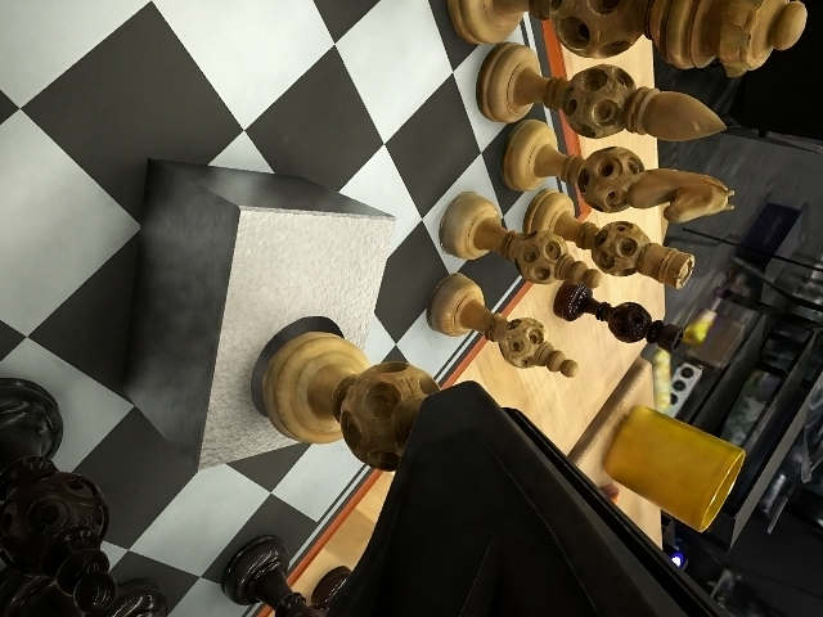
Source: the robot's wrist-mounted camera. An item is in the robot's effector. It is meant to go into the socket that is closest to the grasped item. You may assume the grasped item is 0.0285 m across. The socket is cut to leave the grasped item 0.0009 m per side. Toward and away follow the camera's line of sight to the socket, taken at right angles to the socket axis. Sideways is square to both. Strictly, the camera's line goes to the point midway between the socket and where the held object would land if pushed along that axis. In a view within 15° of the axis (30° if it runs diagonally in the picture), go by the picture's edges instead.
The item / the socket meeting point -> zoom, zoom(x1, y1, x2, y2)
zoom(240, 250, 530, 540)
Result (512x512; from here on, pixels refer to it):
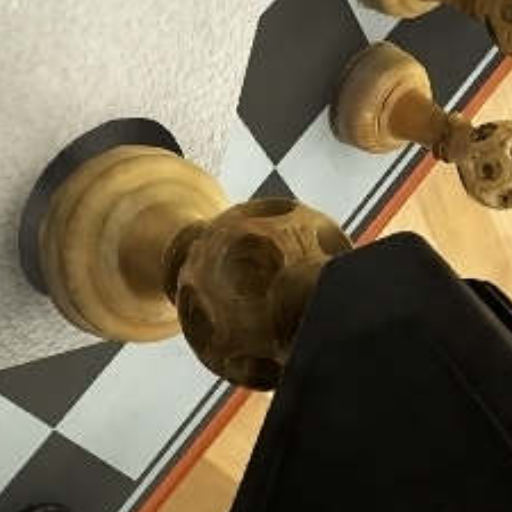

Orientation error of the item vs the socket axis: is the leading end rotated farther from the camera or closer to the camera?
Farther

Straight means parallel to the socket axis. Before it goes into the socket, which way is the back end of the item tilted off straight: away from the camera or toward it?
The back end is tilted 27° toward the camera.
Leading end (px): x=130, y=241
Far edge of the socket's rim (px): x=157, y=249
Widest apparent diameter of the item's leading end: 198 px
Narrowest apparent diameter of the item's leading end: 177 px
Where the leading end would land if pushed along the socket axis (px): x=102, y=220
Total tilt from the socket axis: 28°
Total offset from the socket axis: 1.7 mm
